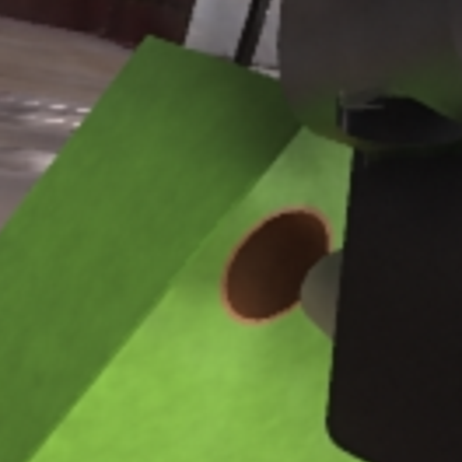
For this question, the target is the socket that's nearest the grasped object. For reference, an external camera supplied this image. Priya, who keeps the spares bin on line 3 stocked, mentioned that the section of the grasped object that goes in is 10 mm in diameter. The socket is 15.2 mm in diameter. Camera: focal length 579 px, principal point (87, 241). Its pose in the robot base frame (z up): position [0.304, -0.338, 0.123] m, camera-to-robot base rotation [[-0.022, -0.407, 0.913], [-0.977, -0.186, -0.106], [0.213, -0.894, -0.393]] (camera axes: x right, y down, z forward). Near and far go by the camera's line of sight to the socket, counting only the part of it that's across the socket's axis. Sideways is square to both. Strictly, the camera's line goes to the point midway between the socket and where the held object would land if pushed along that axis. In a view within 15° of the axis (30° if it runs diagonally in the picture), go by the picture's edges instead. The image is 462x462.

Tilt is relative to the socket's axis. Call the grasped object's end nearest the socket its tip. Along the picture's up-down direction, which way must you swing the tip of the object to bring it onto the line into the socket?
Downward
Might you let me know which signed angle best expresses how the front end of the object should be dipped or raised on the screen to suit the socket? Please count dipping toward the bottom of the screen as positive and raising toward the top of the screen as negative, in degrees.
+5°
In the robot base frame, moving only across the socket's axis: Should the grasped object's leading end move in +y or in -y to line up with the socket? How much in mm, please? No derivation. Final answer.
+y, 1.8 mm
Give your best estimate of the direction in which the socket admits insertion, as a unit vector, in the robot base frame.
[0.93, 0.38, 0.00]
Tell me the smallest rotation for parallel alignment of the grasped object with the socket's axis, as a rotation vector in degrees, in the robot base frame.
[-1, 2, 7]
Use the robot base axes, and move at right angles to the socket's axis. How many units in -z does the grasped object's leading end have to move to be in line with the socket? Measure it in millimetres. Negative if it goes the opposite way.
1.8
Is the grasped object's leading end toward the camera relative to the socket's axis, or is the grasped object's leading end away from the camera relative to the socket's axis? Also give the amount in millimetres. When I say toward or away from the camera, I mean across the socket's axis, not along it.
away, 1.0 mm
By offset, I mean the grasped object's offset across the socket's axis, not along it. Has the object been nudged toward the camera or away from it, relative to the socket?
Away from it
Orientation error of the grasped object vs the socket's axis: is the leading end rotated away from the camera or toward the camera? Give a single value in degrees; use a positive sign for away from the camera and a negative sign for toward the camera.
5
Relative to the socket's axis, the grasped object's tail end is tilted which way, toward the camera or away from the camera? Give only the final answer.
toward
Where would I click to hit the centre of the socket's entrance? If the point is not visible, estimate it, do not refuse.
(278, 267)
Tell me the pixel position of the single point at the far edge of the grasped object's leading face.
(359, 299)
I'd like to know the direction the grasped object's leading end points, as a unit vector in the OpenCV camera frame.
[-0.27, -0.48, 0.84]
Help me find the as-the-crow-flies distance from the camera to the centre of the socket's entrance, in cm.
7.5 cm
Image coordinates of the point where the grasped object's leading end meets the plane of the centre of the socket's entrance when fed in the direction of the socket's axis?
(295, 254)
